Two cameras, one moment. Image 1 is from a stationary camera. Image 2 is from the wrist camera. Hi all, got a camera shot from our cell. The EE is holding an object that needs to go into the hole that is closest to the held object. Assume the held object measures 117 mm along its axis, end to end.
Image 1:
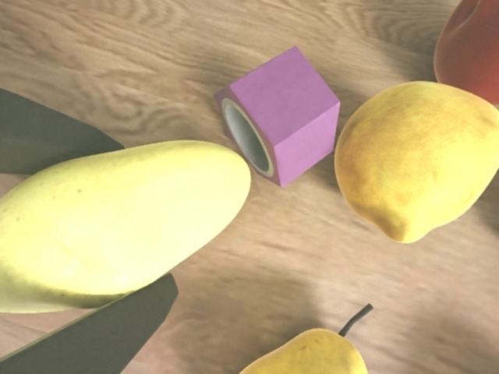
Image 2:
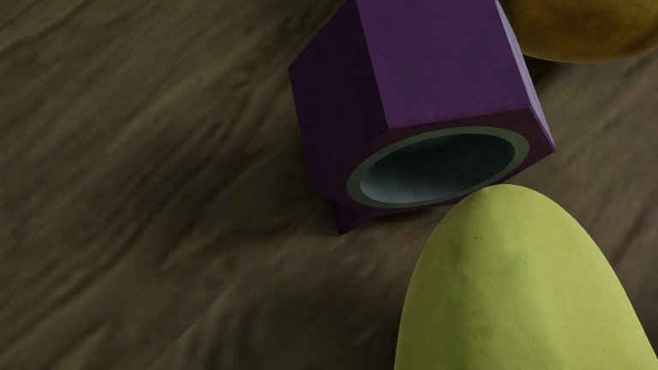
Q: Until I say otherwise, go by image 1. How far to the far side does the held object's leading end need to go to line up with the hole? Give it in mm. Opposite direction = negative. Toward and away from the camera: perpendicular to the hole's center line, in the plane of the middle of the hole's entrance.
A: 5.7

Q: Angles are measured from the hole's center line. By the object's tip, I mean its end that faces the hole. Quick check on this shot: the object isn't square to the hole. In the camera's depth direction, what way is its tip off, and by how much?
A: Toward the camera, 2°

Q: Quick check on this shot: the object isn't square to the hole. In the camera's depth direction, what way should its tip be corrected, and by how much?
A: Away from the camera, 2°

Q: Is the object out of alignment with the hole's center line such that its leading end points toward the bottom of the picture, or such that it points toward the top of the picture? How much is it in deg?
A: down, 12°

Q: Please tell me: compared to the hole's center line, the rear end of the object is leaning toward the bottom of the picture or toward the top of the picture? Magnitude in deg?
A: up, 12°
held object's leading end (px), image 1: x=248, y=167
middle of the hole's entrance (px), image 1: x=246, y=140
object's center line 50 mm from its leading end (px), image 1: x=143, y=210
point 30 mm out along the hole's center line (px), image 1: x=195, y=174
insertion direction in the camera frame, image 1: [0.81, -0.57, 0.16]
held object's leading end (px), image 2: x=501, y=189
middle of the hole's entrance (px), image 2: x=436, y=170
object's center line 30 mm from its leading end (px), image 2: x=512, y=322
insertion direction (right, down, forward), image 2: [-0.19, -0.90, 0.38]
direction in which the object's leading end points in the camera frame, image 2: [0.03, -0.92, 0.40]
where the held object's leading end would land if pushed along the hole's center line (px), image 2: x=491, y=156
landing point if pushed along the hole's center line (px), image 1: x=262, y=158

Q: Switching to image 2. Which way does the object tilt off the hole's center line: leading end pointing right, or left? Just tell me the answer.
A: right

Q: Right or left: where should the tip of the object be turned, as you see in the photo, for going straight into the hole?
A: left
